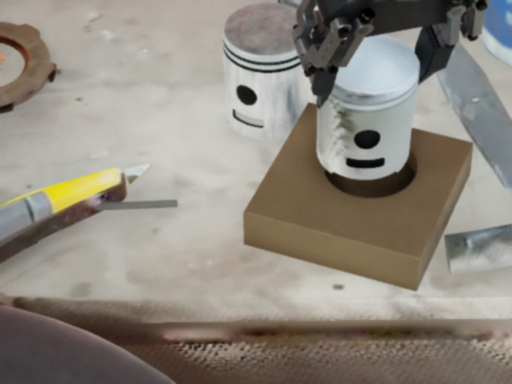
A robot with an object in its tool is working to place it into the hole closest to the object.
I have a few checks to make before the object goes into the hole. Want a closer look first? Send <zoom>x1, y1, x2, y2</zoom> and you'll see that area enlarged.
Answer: <zoom>220, 40, 480, 300</zoom>
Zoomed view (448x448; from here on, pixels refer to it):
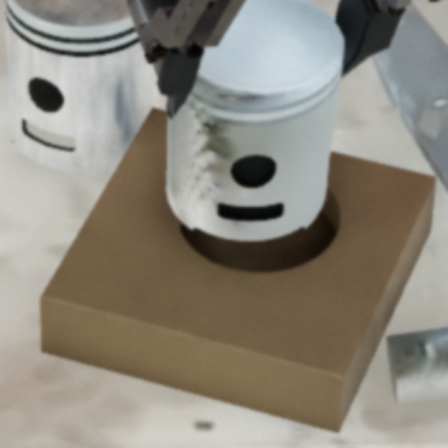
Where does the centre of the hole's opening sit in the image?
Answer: (258, 215)
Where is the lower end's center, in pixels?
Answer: (245, 190)
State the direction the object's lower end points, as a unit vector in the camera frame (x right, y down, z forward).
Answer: [-0.01, 0.73, 0.69]
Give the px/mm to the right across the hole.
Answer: 2.9
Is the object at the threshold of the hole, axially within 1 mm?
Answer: No
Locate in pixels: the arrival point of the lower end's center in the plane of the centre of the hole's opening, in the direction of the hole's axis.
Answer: (245, 199)
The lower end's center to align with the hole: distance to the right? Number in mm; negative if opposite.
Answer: +5
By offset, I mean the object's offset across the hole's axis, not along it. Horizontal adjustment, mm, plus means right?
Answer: 5 mm
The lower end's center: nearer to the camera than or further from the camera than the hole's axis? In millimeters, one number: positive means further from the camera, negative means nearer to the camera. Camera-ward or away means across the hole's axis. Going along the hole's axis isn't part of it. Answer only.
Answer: +8
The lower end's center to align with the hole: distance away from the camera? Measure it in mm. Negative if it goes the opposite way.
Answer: -8
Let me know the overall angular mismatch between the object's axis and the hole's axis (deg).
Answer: 1 deg
